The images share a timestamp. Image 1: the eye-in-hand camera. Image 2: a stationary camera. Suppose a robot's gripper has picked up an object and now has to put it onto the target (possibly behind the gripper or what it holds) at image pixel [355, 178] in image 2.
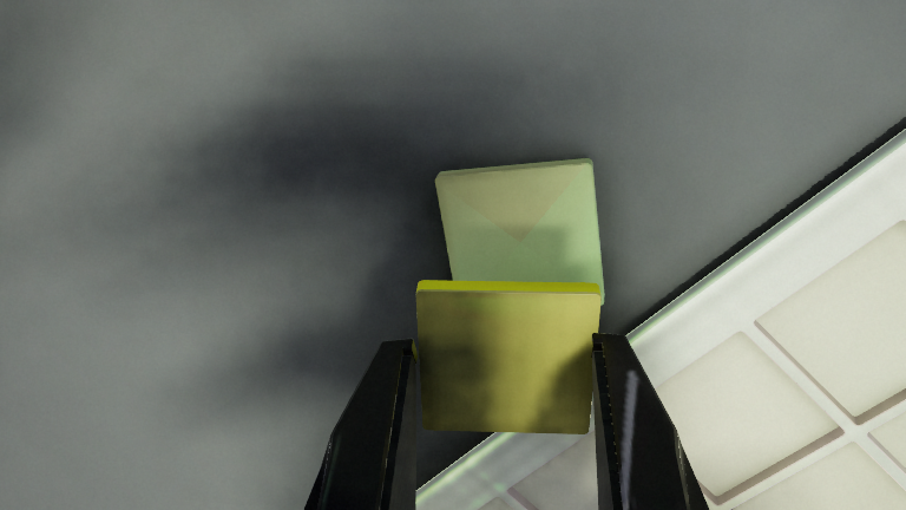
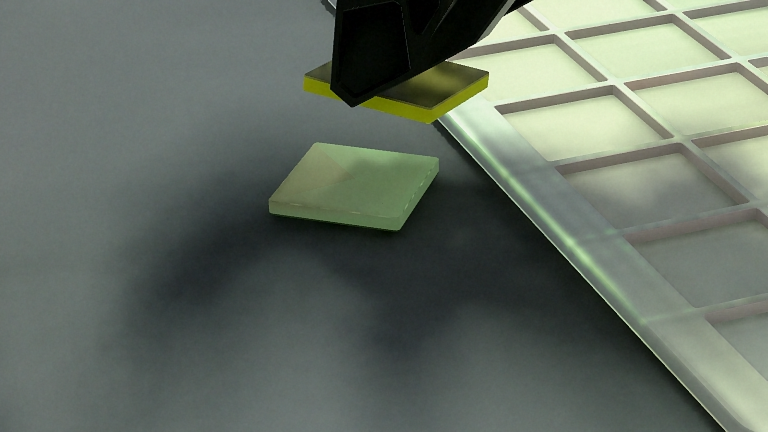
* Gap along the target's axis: 21 mm
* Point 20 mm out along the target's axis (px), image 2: (351, 85)

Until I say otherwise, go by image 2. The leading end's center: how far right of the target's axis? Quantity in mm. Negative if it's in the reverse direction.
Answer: +9

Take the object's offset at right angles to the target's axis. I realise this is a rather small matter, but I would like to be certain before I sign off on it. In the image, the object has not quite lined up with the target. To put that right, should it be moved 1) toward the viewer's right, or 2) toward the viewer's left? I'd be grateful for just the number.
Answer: 2
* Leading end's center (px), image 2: (396, 88)

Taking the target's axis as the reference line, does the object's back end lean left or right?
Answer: Right
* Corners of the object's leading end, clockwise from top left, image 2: (301, 90), (366, 56), (489, 87), (429, 124)
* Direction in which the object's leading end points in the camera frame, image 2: [-0.10, 0.92, 0.39]

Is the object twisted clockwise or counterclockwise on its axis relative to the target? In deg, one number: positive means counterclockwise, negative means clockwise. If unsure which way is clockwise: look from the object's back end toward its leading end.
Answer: -9
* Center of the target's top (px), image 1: (520, 242)
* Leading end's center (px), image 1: (506, 353)
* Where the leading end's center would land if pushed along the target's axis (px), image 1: (522, 290)

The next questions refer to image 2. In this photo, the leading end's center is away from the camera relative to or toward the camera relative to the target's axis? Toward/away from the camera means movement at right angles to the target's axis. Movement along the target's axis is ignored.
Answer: Toward

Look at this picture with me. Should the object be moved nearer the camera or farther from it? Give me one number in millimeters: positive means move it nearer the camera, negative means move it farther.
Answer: -4 mm
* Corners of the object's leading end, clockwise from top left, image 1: (417, 279), (599, 282), (587, 421), (424, 417)

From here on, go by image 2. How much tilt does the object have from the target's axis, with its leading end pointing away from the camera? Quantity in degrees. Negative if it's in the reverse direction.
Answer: -5

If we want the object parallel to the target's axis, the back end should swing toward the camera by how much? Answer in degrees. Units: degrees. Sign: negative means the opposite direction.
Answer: +5
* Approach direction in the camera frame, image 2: [0.03, 0.88, 0.48]
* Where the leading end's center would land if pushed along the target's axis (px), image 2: (398, 186)
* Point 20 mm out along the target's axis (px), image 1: (504, 298)
